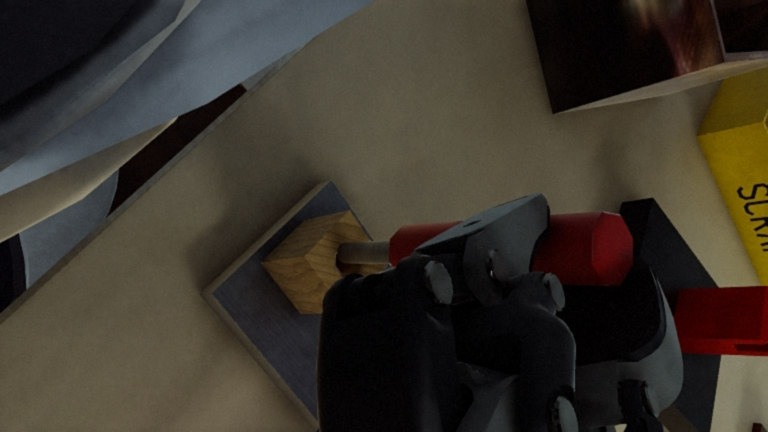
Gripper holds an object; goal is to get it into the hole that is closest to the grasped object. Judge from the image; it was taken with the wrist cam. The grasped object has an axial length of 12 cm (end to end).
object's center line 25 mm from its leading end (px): (382, 252)
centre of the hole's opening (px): (348, 260)
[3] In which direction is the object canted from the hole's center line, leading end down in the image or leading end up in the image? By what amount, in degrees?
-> 4° up
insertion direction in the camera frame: [-0.64, 0.13, 0.75]
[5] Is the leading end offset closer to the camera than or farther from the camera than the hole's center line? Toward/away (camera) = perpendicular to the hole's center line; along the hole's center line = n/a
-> closer
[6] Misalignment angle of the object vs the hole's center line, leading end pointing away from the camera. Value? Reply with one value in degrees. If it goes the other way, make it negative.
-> 4
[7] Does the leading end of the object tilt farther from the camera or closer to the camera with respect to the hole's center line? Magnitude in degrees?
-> 4° farther
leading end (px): (345, 252)
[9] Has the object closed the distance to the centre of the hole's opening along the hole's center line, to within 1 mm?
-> yes
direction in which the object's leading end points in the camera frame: [-0.60, 0.06, 0.80]
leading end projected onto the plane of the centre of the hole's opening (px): (343, 252)
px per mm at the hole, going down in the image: 2.5
